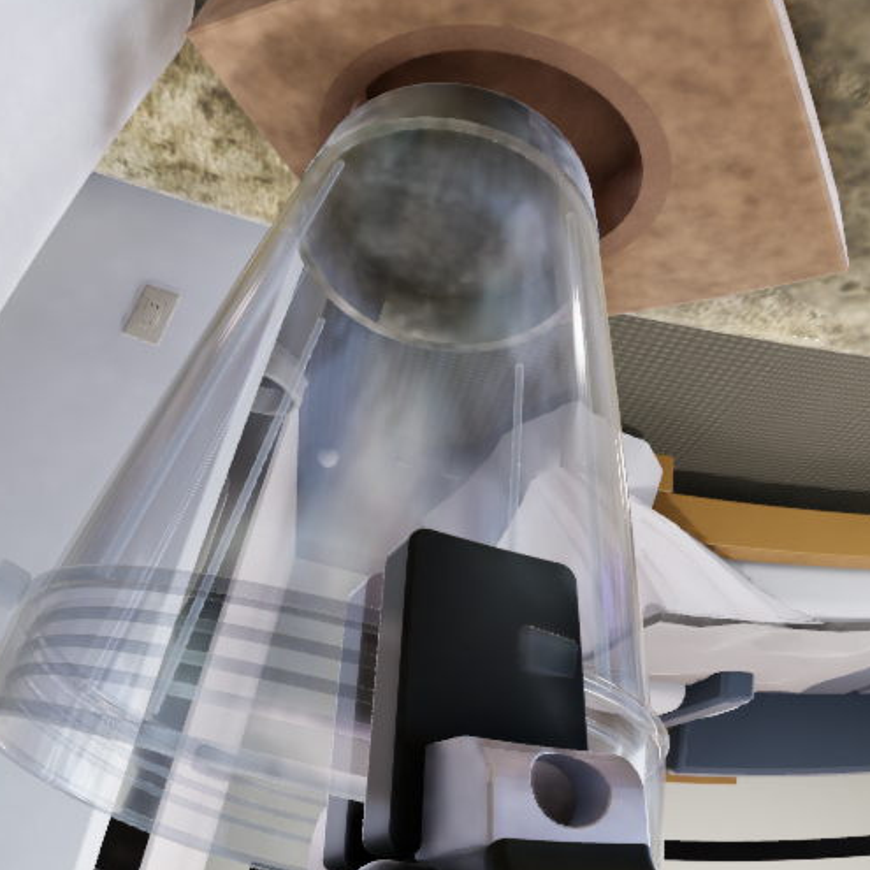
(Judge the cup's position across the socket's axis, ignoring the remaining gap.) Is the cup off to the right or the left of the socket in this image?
The left
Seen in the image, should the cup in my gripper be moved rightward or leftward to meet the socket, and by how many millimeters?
Rightward, 7.7 mm
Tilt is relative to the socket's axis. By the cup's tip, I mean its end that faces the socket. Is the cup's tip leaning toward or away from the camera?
It's leaning away from the camera.
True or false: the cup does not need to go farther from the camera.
True
